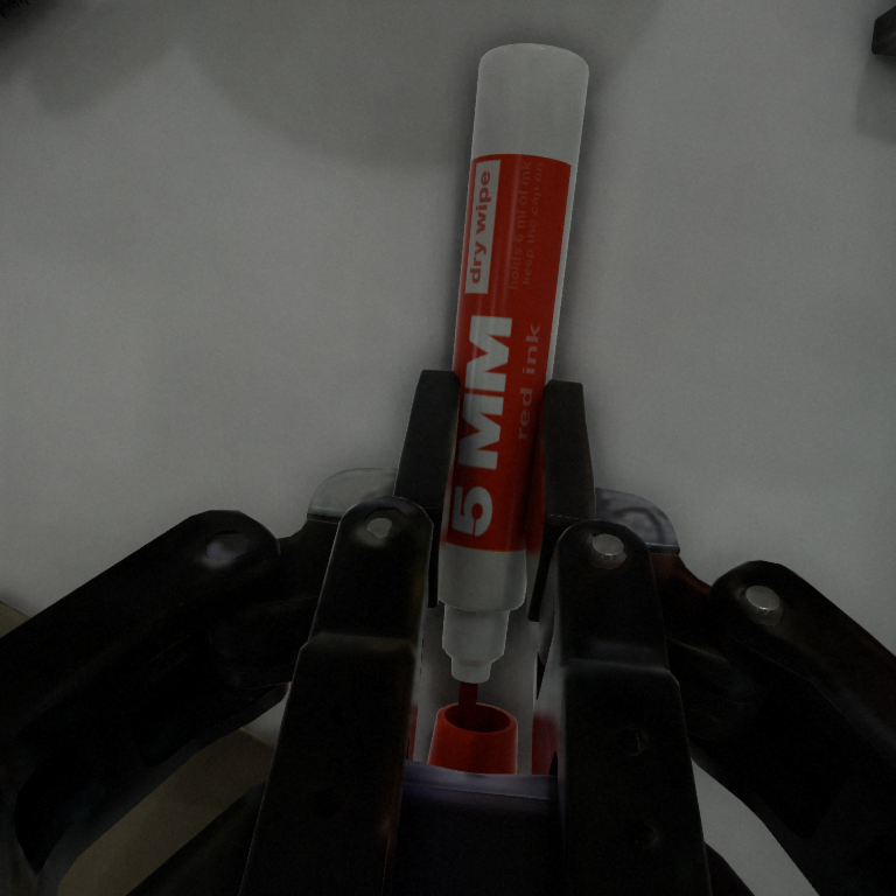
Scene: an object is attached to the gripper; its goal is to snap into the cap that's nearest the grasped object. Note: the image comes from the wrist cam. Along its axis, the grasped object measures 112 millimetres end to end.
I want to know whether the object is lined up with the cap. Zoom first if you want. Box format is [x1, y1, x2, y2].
[350, 520, 590, 760]
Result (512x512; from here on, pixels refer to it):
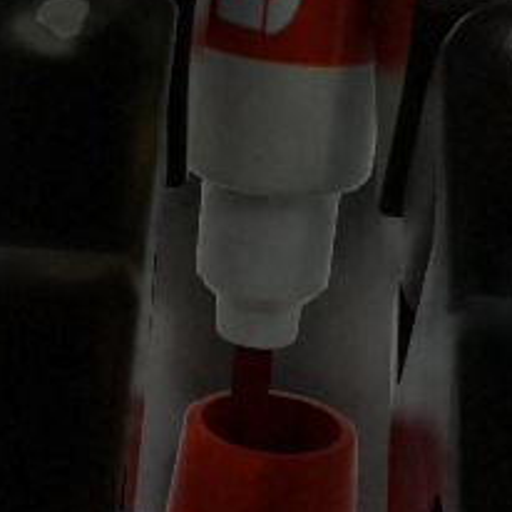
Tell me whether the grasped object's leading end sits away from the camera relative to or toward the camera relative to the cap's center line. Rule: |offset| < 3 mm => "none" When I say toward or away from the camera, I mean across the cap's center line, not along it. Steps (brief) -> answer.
Leading end at (248,401), cap at (271,423)
Gap along the axis ≈ 2.3 mm
Pushed straight in, it lands at (246,427)
Its miss has a component of 7.7 px toward the camera
Scale that way ≈ 4.82 px/mm
Offset = 7.7 / 4.82 = 1.6 mm
Final answer: none
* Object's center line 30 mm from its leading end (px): (285,53)
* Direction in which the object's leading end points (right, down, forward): [-0.10, 0.99, 0.11]
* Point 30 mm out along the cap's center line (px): (307,76)
